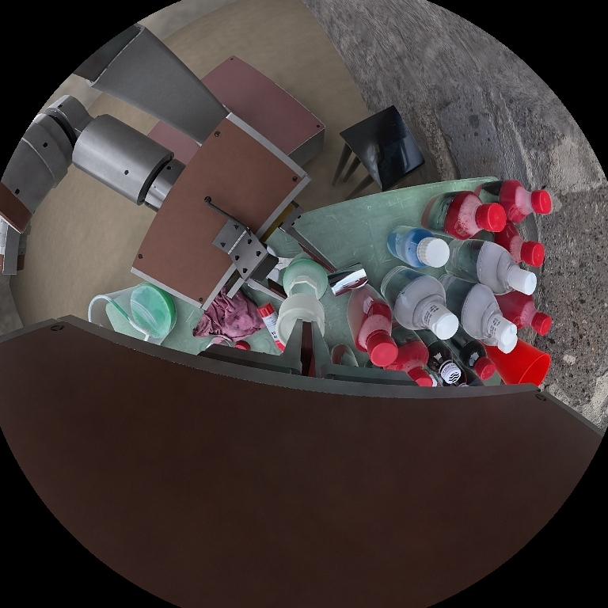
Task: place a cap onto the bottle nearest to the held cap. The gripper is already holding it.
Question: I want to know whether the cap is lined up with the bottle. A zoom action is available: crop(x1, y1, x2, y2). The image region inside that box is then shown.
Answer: crop(260, 260, 360, 360)
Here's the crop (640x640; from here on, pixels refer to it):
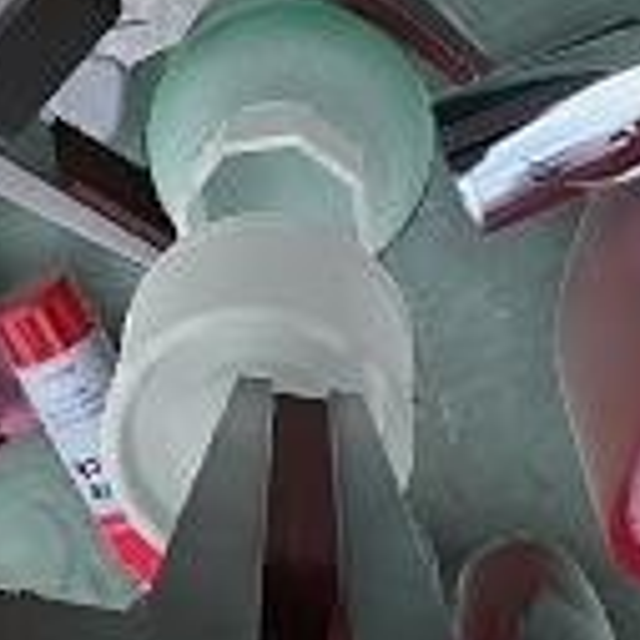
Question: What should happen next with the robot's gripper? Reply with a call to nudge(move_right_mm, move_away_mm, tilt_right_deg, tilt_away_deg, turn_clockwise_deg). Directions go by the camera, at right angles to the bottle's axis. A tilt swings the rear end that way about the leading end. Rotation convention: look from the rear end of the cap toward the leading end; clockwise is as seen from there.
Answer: nudge(-2.0, -3.9, -1, -1, 0)
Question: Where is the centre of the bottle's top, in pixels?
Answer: [272, 229]
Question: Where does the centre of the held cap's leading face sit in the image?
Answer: [269, 344]
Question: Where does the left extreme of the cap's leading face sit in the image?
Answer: [128, 319]
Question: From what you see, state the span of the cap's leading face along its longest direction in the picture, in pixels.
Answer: 285 px
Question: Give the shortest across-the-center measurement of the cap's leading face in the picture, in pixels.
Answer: 261 px
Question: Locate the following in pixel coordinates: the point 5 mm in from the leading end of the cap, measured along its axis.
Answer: [266, 362]
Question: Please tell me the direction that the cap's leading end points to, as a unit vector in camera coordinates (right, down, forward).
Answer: [0.04, -0.35, 0.94]
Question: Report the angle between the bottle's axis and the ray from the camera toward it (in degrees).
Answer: 18°
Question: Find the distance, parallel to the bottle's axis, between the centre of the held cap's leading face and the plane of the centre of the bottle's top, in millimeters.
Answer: 28.3 mm
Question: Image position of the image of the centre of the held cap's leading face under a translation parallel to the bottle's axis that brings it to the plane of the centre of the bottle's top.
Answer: [282, 261]
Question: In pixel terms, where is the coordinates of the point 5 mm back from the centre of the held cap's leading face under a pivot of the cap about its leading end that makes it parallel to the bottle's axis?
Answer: [266, 362]
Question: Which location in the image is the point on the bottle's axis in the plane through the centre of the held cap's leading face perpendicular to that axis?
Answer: [256, 308]
